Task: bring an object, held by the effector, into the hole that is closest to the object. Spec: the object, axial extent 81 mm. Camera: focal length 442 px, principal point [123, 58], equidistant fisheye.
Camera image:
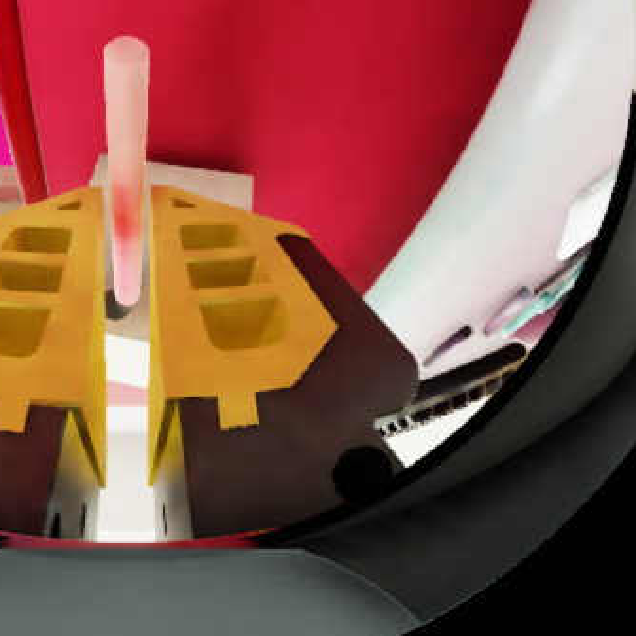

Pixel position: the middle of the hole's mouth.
[114, 304]

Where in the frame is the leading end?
[127, 294]

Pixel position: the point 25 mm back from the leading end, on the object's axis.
[127, 249]

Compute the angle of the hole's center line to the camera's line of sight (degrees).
24

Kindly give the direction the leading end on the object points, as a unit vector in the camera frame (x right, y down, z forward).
[0.01, 0.84, 0.54]

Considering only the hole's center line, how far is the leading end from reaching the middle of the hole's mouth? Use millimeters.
5.7 mm

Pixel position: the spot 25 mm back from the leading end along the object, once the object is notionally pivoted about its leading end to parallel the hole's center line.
[127, 250]

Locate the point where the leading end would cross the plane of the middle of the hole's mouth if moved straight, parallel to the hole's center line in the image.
[127, 302]

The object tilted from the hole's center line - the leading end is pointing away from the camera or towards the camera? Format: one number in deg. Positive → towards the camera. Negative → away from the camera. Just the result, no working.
+1

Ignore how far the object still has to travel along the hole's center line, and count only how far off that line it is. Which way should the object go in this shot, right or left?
It should go left.

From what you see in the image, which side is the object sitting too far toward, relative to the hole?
The right
